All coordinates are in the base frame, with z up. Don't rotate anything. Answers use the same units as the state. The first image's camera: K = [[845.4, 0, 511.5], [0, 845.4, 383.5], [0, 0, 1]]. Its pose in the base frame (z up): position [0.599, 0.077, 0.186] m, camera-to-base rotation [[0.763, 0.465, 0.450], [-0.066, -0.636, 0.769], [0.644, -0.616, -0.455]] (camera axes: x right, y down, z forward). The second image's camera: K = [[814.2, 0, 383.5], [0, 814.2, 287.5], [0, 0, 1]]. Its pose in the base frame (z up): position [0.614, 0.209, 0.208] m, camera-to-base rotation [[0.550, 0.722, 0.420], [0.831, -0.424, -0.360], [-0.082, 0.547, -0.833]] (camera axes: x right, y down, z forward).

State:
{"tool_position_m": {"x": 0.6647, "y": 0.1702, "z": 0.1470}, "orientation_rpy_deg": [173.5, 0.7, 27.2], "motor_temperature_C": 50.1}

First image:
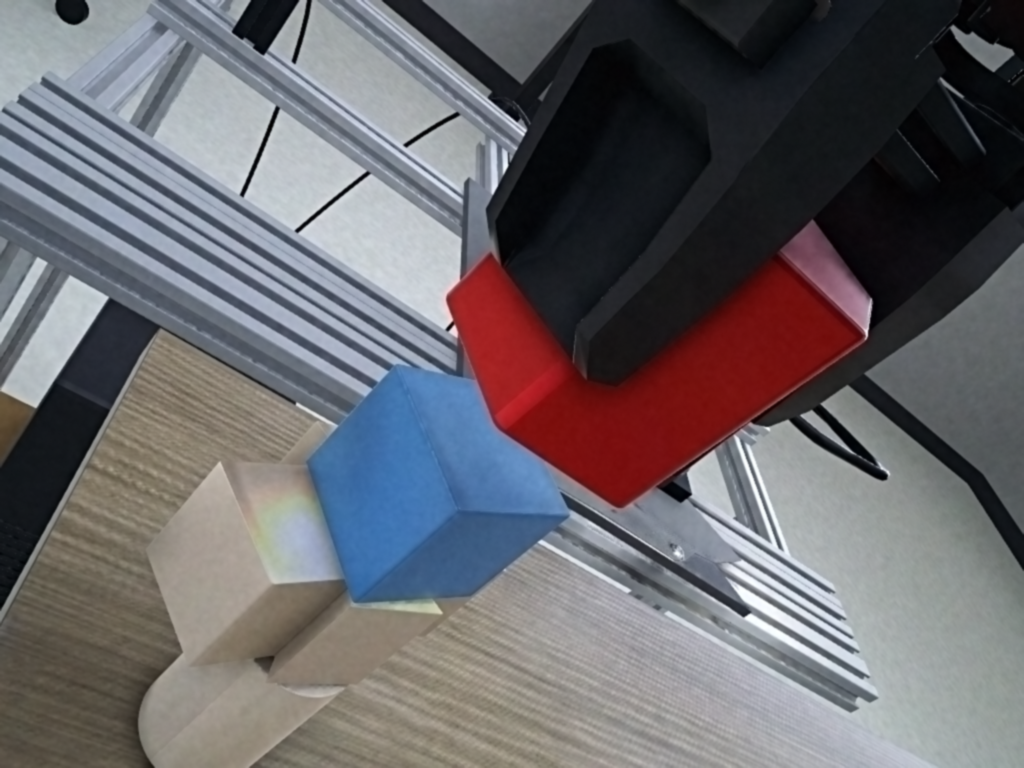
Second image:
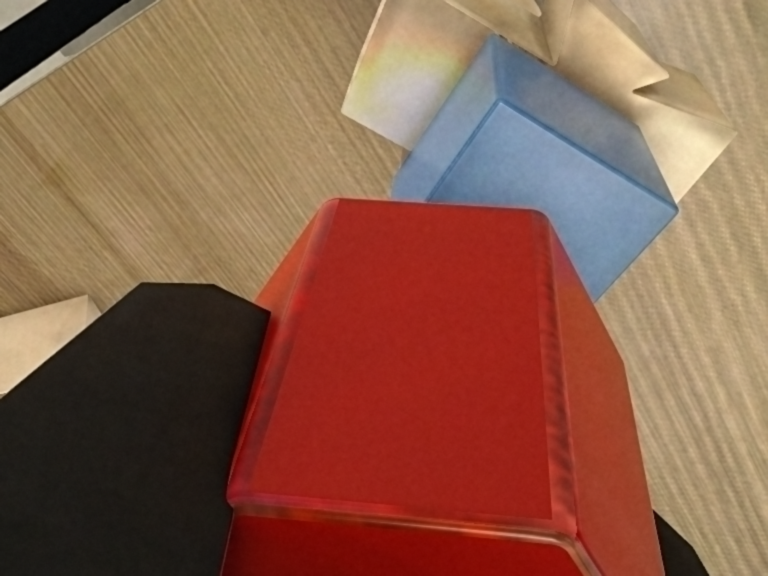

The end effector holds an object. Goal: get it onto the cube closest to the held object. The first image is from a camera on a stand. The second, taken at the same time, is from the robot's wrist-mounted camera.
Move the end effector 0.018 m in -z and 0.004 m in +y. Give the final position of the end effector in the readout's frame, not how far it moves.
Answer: {"x": 0.6647, "y": 0.1742, "z": 0.1290}
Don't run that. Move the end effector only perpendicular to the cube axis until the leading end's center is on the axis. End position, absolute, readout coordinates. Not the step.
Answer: {"x": 0.6708, "y": 0.1813, "z": 0.1470}
